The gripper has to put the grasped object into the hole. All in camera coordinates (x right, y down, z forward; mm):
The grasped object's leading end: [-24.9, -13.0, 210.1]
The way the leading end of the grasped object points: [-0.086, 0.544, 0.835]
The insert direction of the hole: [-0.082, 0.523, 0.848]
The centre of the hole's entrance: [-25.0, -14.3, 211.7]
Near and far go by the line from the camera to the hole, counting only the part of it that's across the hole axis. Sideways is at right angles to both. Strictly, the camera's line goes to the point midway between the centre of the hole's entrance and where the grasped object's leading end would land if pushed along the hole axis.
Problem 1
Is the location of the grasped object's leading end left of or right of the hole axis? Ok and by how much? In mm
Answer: 0.1 mm left
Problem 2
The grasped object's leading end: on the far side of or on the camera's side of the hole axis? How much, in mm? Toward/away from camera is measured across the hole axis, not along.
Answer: 2.0 mm to the camera's side
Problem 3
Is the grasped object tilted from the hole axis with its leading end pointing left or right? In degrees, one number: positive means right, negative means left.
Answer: 0
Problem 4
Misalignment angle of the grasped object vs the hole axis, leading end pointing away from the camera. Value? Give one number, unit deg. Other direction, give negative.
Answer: -1
